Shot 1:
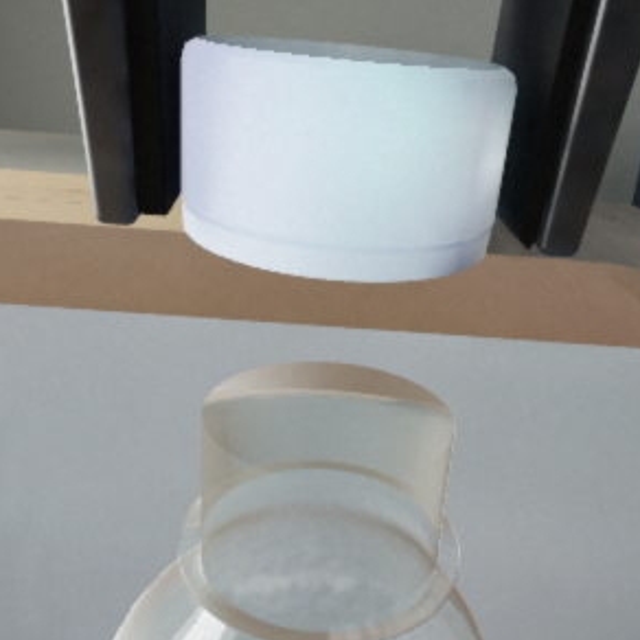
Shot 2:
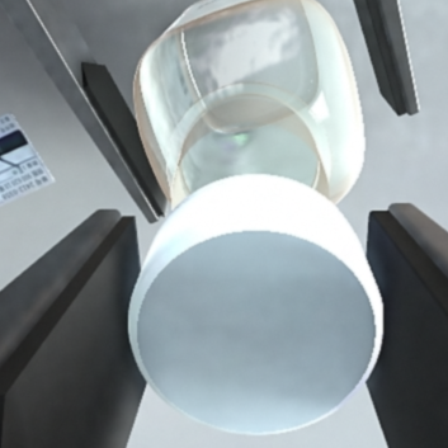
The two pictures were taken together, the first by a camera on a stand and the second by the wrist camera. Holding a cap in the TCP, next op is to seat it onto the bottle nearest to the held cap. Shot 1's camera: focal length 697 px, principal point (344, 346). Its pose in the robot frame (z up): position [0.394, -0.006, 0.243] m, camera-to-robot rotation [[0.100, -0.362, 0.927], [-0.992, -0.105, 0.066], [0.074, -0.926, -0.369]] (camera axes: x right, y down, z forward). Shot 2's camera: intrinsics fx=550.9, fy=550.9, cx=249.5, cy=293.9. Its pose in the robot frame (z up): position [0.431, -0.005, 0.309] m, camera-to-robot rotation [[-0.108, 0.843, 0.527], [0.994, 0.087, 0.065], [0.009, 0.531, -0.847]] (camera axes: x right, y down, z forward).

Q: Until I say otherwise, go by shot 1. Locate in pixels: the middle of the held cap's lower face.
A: (336, 228)
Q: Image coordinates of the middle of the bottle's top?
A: (329, 411)
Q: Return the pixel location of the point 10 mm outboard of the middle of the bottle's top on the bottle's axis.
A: (334, 340)
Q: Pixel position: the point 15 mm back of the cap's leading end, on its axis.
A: (347, 102)
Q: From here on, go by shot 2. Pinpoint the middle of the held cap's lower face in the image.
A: (255, 278)
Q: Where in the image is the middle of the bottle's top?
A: (250, 202)
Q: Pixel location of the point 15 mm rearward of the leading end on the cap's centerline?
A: (255, 321)
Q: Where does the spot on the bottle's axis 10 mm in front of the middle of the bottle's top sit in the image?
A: (251, 222)
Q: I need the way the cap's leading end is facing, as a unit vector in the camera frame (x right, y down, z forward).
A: [0.01, -0.47, 0.88]
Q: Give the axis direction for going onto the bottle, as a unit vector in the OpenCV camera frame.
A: [-0.01, -0.53, 0.85]
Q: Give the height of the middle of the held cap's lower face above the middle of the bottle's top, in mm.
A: 23.1
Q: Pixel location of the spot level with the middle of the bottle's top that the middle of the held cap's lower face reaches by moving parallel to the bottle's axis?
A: (253, 222)
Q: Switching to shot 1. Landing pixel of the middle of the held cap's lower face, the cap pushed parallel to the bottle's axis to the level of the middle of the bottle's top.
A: (324, 395)
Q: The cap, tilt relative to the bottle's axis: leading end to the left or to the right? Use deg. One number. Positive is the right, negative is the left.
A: -1
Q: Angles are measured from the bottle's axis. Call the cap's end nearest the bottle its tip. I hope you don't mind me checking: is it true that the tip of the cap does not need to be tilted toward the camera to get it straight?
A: No
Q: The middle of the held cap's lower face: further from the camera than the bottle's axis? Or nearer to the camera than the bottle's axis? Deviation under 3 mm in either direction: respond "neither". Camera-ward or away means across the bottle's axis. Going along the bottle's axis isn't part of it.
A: further
